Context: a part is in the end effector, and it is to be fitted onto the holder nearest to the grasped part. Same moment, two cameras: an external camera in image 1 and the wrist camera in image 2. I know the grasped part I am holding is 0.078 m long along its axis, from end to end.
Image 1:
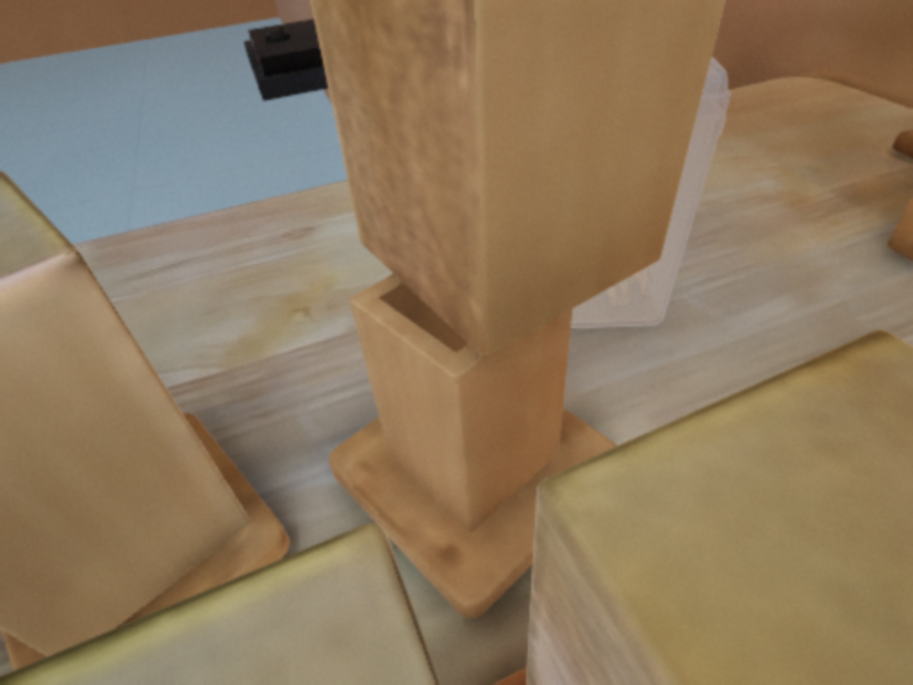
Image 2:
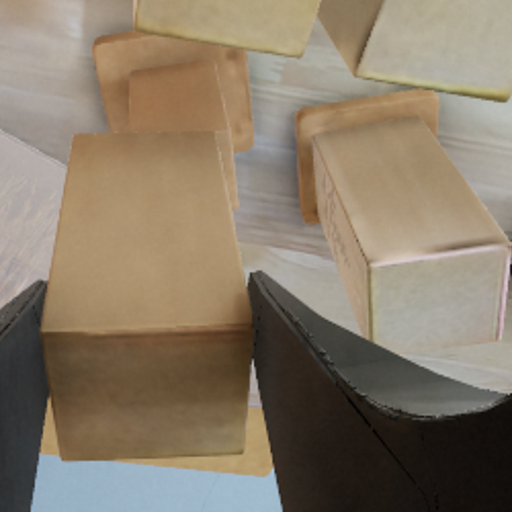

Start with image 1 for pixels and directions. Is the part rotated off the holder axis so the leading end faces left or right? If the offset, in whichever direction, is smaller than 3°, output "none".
none
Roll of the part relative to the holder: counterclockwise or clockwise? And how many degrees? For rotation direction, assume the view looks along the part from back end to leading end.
clockwise, 8°
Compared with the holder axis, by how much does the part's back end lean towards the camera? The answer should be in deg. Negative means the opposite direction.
1
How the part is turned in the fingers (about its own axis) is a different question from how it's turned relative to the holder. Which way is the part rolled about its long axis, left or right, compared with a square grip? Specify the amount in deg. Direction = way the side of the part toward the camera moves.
left, 1°
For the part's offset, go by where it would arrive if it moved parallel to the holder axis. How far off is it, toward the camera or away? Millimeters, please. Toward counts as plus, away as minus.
-8.9 mm
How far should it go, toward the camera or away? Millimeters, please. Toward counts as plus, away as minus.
+8.9 mm
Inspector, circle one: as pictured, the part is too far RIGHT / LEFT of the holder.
Right
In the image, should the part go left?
Yes
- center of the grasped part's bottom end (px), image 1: [504, 250]
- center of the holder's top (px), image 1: [460, 293]
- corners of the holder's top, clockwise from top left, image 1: [345, 298], [464, 230], [578, 289], [454, 379]
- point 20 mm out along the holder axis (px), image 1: [452, 198]
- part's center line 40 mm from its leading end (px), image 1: [505, 25]
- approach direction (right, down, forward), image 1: [0.07, 0.73, 0.68]
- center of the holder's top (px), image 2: [185, 178]
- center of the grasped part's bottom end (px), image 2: [146, 191]
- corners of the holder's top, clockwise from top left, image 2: [126, 144], [231, 129], [240, 210], [143, 224]
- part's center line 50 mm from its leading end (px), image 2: [149, 306]
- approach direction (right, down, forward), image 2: [-0.04, -0.54, 0.84]
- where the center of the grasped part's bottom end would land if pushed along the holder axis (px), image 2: [146, 185]
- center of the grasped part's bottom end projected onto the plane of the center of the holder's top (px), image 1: [504, 264]
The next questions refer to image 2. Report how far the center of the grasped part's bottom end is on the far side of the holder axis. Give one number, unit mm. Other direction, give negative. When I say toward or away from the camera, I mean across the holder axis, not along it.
1.5
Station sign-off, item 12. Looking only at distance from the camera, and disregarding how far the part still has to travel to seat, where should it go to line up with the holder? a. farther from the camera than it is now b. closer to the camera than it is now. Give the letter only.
b
